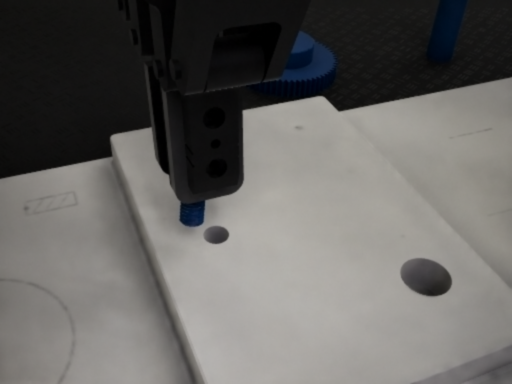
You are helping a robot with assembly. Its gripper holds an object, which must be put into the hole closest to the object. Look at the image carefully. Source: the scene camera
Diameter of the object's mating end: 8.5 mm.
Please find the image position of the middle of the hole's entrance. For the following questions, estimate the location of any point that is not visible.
[216, 234]
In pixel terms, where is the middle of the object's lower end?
[191, 220]
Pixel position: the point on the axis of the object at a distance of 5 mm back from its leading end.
[192, 208]
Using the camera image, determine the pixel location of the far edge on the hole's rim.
[215, 225]
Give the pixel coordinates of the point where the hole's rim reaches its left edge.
[203, 234]
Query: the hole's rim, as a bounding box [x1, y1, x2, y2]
[203, 225, 228, 243]
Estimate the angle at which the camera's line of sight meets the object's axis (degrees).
58.3°
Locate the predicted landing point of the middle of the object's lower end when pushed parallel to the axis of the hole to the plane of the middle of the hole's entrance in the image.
[192, 240]
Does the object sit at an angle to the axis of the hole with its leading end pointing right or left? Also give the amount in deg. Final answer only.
Left, 4.2°
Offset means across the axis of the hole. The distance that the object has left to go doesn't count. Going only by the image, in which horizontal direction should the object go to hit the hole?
Rightward
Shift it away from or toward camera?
Away
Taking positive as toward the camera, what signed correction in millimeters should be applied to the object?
-2.8 mm
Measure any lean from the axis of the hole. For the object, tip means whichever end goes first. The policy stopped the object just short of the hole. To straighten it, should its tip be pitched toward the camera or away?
Its tip should be pitched away from the camera.
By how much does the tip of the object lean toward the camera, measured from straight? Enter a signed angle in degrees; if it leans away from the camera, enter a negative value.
10.9°
